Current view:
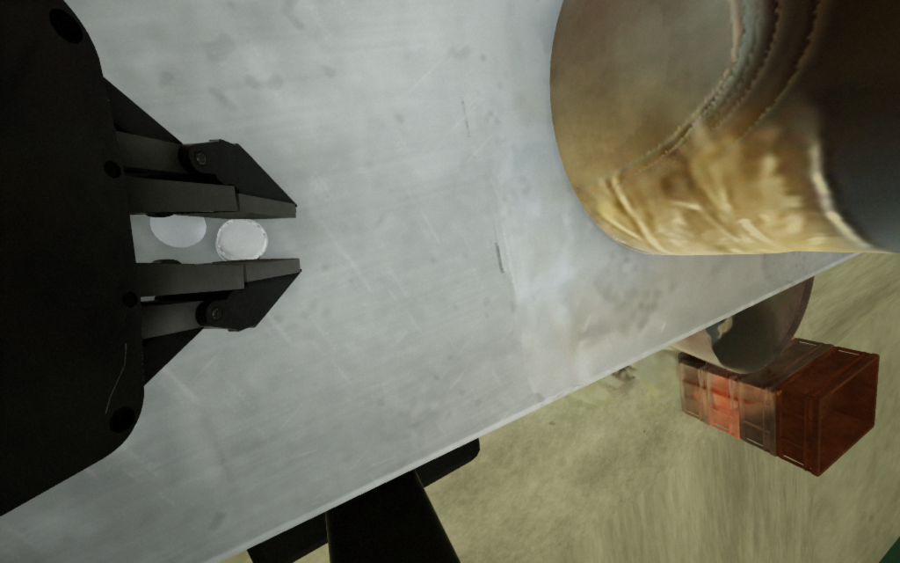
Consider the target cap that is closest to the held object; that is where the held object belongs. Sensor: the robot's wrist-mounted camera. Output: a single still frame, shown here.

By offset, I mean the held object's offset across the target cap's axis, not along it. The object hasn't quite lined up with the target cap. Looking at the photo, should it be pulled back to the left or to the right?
It should be pulled back to the left.

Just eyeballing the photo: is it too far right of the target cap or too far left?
It's too far right.

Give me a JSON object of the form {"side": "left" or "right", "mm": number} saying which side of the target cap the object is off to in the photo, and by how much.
{"side": "right", "mm": 2}

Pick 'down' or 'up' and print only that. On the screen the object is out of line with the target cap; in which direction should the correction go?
down

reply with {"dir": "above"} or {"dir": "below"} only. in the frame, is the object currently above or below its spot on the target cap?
{"dir": "above"}

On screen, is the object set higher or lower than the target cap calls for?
higher
